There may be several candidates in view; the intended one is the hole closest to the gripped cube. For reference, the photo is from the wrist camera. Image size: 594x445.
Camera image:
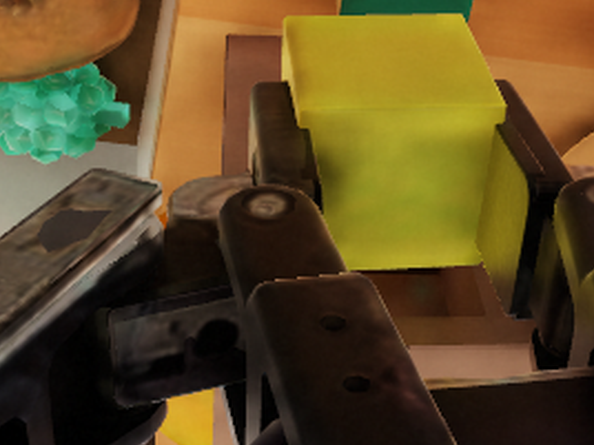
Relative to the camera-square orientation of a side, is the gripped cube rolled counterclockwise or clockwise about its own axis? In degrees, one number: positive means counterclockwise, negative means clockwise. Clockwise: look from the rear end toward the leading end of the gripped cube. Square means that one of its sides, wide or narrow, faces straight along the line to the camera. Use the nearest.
11.4

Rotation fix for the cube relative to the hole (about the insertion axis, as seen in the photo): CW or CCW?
CW

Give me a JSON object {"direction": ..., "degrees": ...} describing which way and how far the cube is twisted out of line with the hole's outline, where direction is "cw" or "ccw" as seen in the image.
{"direction": "ccw", "degrees": 2.3}

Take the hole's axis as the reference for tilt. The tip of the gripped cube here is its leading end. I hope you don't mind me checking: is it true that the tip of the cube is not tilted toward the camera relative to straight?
Yes

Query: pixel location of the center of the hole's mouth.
x=368, y=253

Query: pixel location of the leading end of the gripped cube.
x=374, y=214

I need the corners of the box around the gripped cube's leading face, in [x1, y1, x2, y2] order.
[278, 161, 481, 274]

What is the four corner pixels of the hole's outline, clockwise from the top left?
x=264, y=196, x=452, y=200, x=486, y=316, x=267, y=315

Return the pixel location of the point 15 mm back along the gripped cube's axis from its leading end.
x=381, y=138

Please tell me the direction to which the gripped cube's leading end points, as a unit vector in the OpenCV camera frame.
[-0.01, 0.90, 0.44]

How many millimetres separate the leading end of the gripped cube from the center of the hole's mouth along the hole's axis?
8.1 mm

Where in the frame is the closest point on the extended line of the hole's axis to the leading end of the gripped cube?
x=373, y=213

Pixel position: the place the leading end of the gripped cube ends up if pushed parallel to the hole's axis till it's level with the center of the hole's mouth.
x=369, y=254

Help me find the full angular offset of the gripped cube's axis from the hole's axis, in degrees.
3.9
